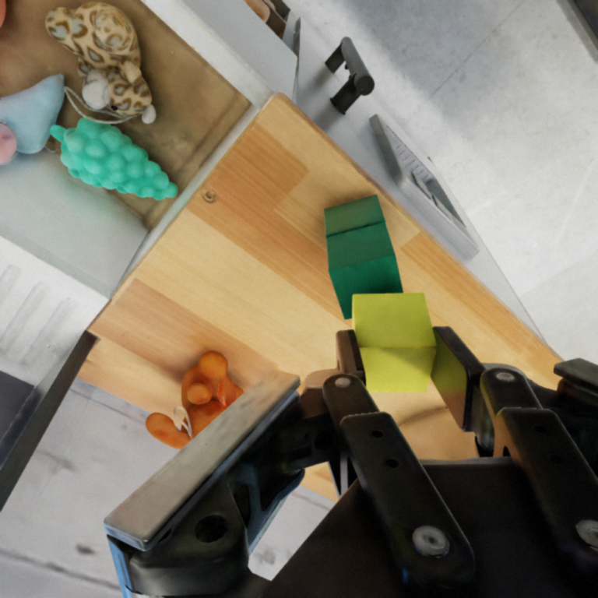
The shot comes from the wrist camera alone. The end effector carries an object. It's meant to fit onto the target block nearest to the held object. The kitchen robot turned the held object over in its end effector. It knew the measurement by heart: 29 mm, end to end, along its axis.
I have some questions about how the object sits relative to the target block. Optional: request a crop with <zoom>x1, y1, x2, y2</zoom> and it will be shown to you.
<zoom>290, 200, 480, 390</zoom>
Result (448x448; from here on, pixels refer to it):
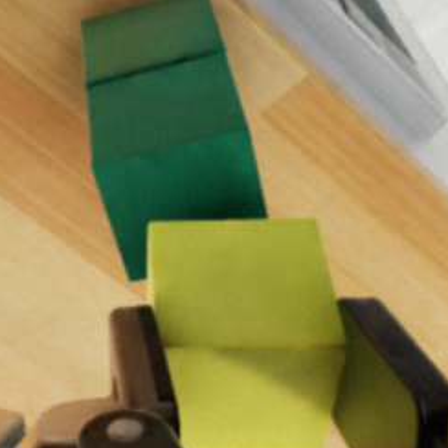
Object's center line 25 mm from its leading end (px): (241, 382)
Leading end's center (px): (226, 275)
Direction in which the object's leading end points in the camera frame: [0.04, -0.69, 0.73]
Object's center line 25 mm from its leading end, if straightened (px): (248, 374)
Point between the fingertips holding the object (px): (240, 347)
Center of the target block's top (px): (185, 211)
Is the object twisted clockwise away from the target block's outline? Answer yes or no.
Yes
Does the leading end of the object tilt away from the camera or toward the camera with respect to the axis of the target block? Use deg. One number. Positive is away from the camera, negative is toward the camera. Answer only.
-4
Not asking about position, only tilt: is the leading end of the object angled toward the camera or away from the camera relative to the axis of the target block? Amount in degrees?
Toward, 4 degrees
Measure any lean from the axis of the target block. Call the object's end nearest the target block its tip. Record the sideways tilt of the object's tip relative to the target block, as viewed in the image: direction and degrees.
Right, 3°
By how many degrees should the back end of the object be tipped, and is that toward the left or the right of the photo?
3°, toward the right.
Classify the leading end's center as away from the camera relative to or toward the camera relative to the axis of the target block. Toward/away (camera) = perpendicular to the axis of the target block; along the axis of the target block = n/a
Away
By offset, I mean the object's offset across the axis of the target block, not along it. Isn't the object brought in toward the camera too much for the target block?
No
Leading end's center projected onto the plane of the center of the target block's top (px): (219, 243)
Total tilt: 5 degrees
